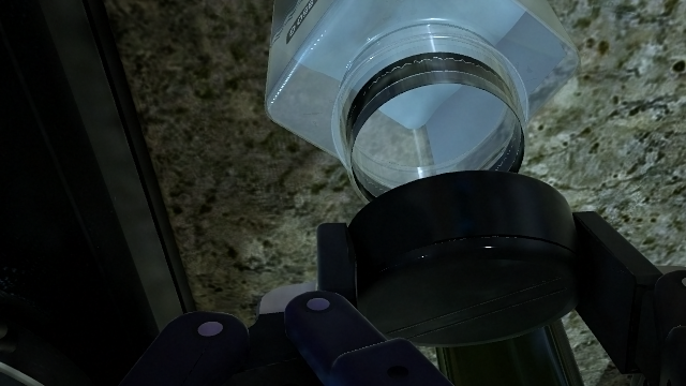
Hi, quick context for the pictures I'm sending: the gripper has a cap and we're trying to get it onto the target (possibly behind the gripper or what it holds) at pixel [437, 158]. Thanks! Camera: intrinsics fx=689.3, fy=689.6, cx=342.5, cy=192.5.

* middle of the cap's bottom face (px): (456, 232)
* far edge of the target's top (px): (453, 224)
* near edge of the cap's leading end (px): (438, 172)
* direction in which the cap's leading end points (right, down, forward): [-0.05, -0.84, 0.54]
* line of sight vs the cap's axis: 61.3°
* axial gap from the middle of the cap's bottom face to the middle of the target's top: 22.7 mm
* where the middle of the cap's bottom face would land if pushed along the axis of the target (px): (442, 175)
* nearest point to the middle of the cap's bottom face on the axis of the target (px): (451, 215)

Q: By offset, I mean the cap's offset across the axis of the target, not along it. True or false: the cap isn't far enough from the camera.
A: False

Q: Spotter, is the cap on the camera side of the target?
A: No

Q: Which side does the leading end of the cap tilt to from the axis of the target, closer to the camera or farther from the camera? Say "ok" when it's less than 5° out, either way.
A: closer

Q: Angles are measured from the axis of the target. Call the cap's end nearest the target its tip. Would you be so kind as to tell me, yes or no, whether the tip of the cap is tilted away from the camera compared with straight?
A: No

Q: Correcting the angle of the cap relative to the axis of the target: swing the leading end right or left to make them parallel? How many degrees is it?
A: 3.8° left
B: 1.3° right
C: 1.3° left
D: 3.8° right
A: A

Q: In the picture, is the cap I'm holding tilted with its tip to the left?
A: No
